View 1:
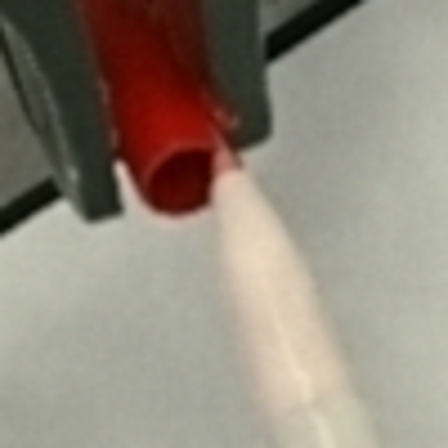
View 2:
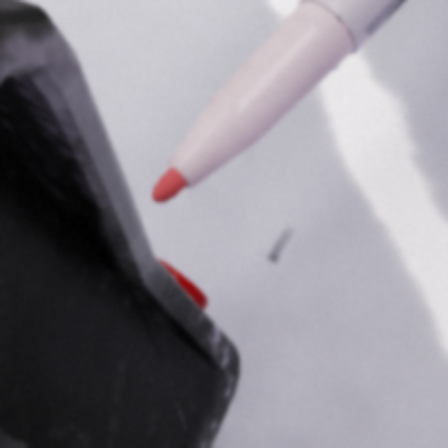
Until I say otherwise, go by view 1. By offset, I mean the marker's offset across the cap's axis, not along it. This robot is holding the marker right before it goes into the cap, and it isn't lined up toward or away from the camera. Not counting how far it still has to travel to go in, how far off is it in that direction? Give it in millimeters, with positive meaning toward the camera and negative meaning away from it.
+7 mm

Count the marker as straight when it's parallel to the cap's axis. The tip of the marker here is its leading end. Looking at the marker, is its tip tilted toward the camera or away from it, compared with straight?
toward

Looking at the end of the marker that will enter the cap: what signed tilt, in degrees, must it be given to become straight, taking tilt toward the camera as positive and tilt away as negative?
-6°

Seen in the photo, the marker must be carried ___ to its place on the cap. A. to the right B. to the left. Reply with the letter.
B

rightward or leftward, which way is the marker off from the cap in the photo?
rightward

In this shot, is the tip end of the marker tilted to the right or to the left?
It's tilted to the right.

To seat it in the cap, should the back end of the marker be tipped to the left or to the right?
right

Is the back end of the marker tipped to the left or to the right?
left
